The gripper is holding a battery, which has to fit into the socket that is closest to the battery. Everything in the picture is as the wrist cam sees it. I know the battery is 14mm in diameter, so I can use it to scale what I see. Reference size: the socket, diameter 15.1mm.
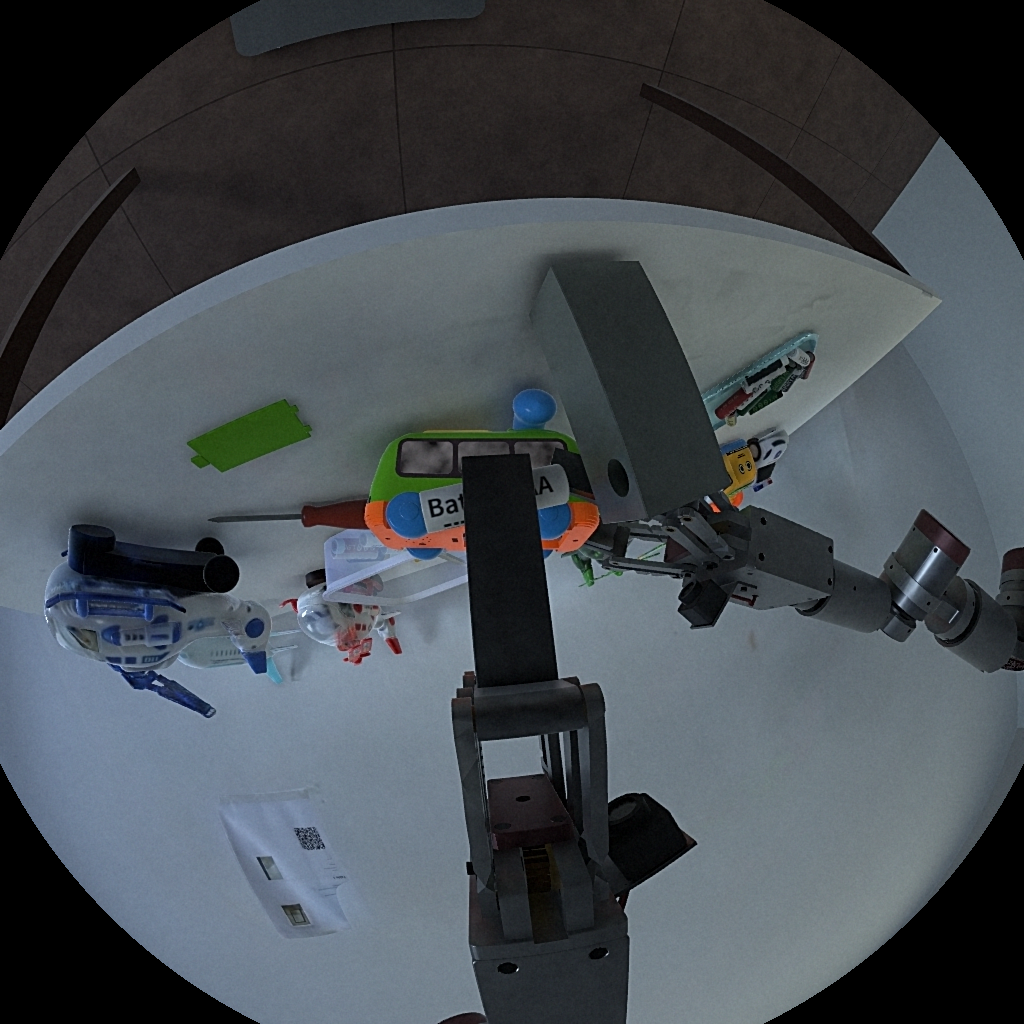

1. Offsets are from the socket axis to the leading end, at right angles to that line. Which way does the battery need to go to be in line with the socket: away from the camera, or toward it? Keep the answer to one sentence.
It needs to go away from the camera.
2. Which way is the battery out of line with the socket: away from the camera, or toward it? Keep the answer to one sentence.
It is out of line toward the camera.
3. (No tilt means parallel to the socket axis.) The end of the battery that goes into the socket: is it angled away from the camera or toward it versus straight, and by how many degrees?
Toward the camera, 2°
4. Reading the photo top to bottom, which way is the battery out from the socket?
Toward the top
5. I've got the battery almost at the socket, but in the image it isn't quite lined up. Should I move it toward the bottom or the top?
bottom
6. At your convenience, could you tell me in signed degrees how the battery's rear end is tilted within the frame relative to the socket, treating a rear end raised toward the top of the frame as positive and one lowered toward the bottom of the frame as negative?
+5°
